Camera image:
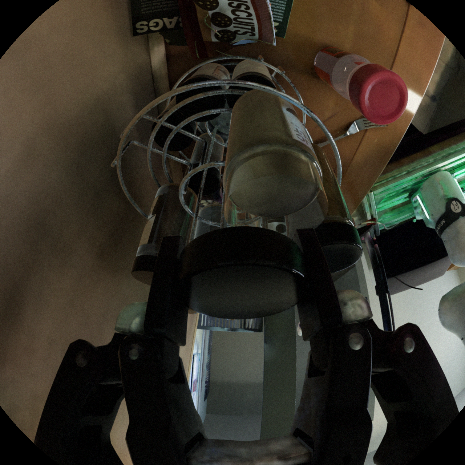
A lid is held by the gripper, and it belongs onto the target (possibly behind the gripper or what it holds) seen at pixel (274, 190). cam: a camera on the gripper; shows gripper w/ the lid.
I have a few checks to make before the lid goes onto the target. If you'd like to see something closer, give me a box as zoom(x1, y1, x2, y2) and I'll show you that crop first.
zoom(120, 40, 380, 300)
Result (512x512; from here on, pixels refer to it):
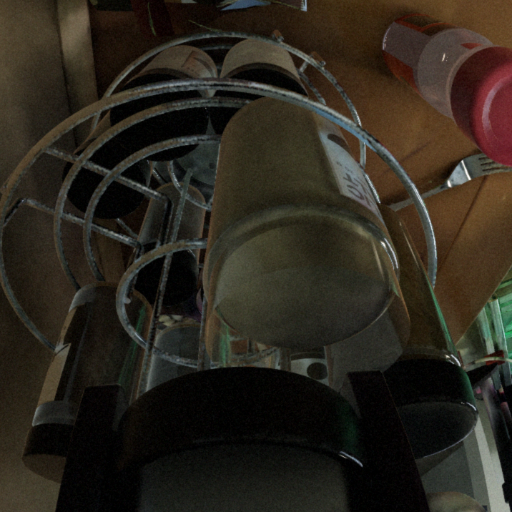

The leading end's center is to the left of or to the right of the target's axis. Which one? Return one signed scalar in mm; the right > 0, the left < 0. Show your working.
Leading end at (238, 450), target at (303, 296)
Gap along the axis ≈ 31.3 mm
Pushed straight on, it lands at (242, 321)
Its miss has a component of 62.4 px to the left
Scale that way ≈ 4.55 px/mm
Offset = 62.4 / 4.55 = 13.7 mm
Answer: -13.7

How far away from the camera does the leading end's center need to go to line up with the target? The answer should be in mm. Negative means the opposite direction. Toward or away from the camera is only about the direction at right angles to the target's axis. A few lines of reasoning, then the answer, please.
Leading end at (238, 450), target at (303, 296)
Gap along the axis ≈ 31.3 mm
Pushed straight on, it lands at (242, 321)
Its miss has a component of 22.4 px further from the camera
Scale that way ≈ 3.08 px/mm
Offset = 22.4 / 3.08 = 7.3 mm
Answer: -7.3

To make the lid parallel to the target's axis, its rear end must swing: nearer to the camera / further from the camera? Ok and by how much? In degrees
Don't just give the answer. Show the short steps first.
If it were straight, the lid would be seen about 68° from end-on
It's seen about 58° from end-on
Its rear end leans 68 - 58 = 10° nearer to the camera, so its leading end points further from the camera
Answer: 10° further

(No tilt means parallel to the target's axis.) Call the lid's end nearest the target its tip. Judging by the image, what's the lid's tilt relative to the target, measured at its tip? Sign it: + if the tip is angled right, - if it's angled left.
-4°

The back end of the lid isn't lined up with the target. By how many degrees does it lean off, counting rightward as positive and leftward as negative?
+4°

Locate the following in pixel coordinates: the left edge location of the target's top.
(215, 300)

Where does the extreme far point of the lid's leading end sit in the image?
(247, 500)

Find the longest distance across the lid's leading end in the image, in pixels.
243

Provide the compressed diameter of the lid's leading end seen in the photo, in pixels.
135

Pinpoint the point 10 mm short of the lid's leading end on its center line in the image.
(240, 499)

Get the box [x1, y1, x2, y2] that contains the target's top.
[215, 224, 389, 349]

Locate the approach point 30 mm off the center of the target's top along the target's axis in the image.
(315, 425)

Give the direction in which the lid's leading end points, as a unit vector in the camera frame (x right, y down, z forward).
[0.00, -0.74, 0.67]
